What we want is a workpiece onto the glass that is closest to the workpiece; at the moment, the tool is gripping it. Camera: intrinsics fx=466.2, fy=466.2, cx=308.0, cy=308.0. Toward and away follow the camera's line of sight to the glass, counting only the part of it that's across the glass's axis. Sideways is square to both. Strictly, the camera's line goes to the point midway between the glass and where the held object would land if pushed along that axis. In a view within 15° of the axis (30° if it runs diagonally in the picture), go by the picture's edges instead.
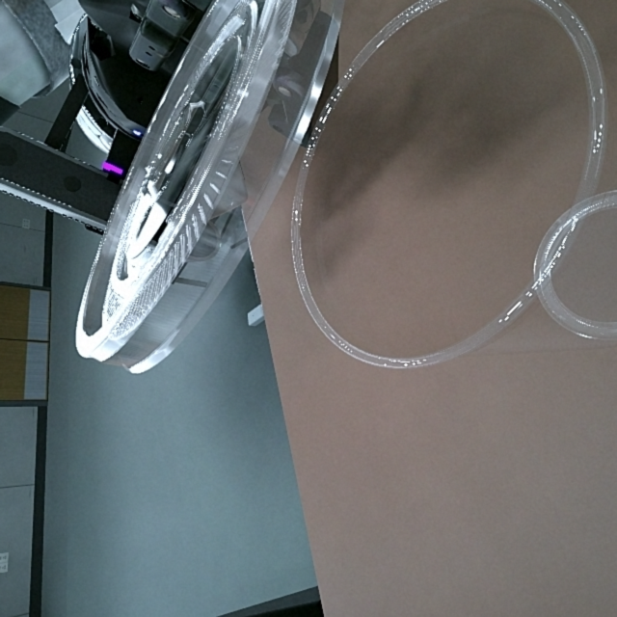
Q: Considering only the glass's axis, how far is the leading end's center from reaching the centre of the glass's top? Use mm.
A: 44.3 mm

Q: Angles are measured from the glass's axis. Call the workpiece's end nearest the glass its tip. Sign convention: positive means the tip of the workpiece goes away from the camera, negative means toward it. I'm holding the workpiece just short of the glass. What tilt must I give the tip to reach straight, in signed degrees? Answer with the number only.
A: 10

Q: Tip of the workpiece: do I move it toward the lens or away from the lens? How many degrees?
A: Away from the lens, 10°

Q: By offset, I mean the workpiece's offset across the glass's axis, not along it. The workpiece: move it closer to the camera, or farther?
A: Closer

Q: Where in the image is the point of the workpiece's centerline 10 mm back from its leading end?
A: (167,145)

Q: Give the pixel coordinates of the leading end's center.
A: (207,167)

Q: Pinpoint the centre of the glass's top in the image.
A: (396,179)

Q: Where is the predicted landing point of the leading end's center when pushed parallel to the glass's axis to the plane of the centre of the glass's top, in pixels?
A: (345,212)

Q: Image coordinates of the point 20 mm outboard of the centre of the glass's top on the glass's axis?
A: (339,155)

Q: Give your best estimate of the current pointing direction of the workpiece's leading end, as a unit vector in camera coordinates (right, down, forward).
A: [0.79, 0.35, 0.50]

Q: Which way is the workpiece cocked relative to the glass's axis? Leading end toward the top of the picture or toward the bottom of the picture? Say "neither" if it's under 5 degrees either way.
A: down

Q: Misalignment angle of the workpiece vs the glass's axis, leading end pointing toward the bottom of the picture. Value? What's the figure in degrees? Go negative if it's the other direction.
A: 11

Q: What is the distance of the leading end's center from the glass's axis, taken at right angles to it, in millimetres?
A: 20.1 mm
